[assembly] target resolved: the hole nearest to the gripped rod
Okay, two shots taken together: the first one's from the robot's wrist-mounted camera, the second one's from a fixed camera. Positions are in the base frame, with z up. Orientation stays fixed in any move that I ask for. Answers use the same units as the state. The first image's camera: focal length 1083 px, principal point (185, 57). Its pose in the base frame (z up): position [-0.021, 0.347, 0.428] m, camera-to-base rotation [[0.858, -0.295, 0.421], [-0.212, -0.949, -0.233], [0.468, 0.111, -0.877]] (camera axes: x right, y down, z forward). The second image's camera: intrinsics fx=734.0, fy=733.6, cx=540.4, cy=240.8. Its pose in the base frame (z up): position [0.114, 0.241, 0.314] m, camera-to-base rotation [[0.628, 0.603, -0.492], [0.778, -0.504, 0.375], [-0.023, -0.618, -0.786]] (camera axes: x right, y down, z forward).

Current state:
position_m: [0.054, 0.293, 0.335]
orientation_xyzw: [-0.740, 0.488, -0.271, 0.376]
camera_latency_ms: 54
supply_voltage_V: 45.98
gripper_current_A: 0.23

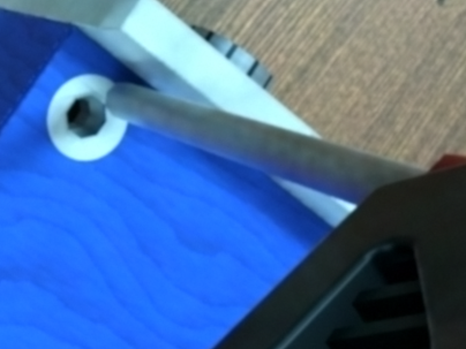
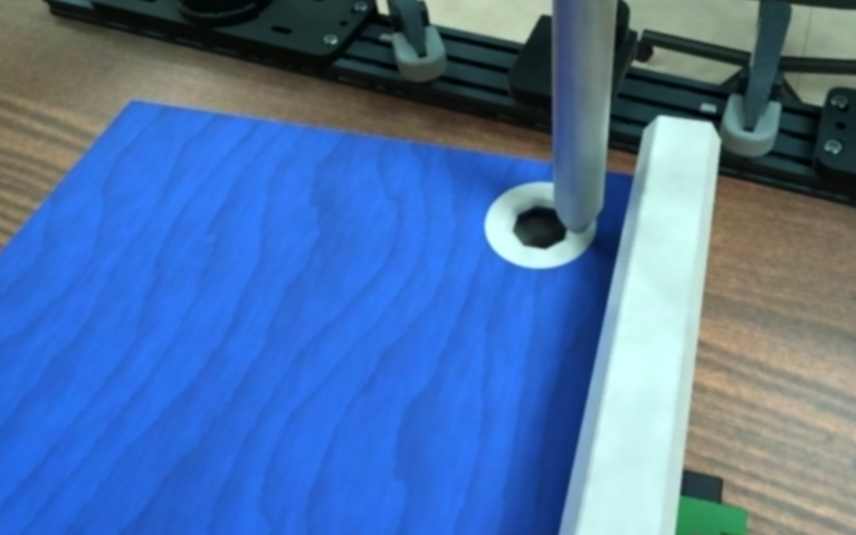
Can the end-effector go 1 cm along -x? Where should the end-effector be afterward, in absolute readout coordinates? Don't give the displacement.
[0.044, 0.293, 0.335]
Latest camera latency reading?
54 ms
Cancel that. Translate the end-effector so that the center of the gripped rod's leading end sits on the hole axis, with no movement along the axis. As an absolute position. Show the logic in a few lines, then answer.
Now at [0.054, 0.293, 0.335]
Move by [-0.006, -0.003, 0.000]
x: 0.054 - 0.006 = 0.048
y: 0.293 - 0.003 = 0.290
z: 0.335 + 0.000 = 0.335
Final answer: [0.048, 0.290, 0.335]
